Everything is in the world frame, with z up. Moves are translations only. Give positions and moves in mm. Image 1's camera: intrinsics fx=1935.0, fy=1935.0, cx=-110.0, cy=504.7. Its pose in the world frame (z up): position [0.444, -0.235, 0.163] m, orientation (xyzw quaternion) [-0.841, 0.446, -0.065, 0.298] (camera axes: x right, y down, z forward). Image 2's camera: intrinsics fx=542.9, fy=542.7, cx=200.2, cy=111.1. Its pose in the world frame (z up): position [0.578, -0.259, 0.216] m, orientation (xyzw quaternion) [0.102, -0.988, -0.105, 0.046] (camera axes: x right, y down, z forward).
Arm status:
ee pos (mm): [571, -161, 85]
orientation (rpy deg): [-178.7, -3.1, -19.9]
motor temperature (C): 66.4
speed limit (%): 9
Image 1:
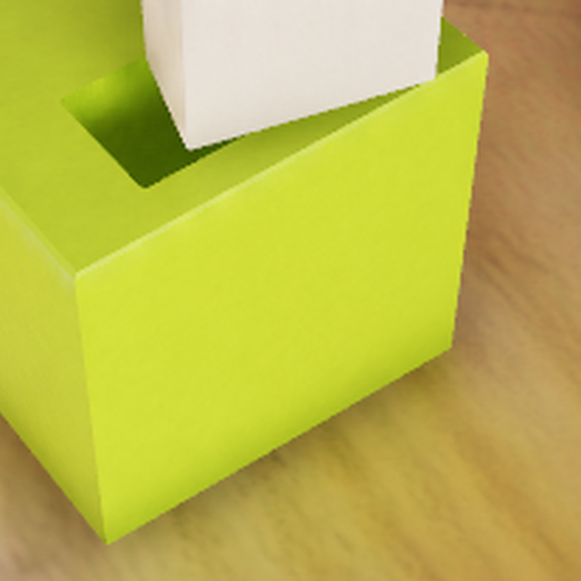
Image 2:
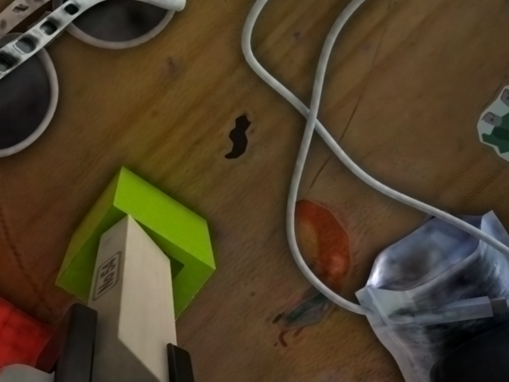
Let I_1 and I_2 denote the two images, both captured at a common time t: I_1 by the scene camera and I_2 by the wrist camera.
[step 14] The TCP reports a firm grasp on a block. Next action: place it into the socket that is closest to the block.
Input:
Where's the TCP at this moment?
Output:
[571, -161, 85]
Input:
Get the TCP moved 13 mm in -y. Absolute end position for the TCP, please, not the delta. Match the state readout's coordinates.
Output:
[571, -174, 85]
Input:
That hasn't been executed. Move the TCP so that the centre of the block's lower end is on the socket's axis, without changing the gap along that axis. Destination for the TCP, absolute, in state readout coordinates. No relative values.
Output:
[566, -155, 85]
